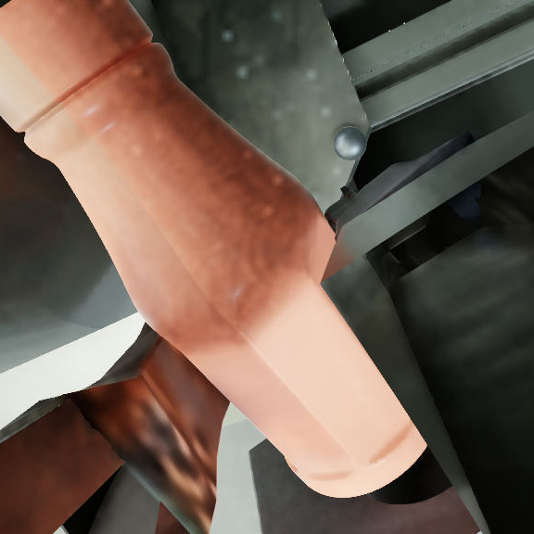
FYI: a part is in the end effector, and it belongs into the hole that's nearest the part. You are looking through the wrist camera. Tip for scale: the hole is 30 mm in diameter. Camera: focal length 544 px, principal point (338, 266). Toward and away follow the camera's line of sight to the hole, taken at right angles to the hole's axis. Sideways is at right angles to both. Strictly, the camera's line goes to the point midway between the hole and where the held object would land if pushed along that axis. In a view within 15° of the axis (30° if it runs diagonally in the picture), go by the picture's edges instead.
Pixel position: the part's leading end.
(369, 422)

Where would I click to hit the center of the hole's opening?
(416, 428)

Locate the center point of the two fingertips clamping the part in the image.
(278, 280)

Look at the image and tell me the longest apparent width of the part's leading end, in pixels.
171 px

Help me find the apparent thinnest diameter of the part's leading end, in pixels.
115 px

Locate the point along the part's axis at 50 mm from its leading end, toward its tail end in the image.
(178, 195)

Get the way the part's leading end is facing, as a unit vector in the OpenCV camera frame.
[0.53, 0.72, 0.45]

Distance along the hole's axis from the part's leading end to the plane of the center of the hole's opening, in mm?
11.3 mm

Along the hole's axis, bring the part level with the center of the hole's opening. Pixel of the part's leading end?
(400, 459)

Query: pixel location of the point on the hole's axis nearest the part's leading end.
(387, 391)

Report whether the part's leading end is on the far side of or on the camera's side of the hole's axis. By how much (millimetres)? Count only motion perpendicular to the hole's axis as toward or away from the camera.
Camera's side, 3.3 mm
